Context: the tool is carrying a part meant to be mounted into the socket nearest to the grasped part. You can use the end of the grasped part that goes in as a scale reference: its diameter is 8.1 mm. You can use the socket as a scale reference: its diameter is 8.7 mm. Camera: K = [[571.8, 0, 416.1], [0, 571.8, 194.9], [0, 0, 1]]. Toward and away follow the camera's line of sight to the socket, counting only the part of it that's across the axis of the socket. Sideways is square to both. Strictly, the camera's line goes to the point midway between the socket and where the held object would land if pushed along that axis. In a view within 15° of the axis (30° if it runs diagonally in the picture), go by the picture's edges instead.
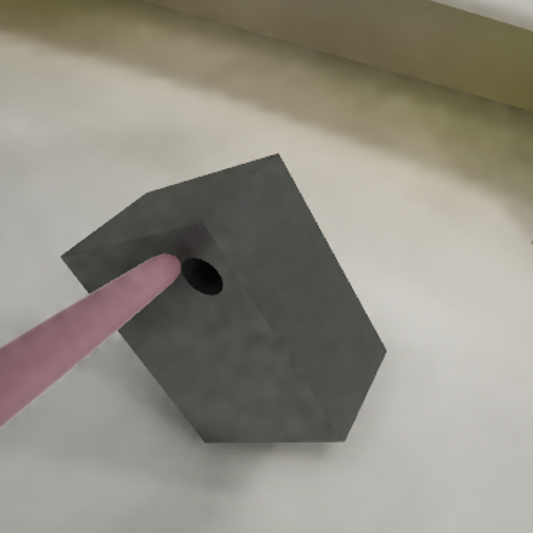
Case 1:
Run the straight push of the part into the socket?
No. Swing the part's back end 7° down in the image and 8° toward the camera, pivoting on its leading end. Shift the part 5.5 mm down in the image. Then guide it straight in.
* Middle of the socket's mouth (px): [202, 276]
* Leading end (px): [175, 260]
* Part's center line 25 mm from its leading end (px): [45, 353]
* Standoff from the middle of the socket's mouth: 1.2 mm
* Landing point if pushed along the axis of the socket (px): [179, 257]
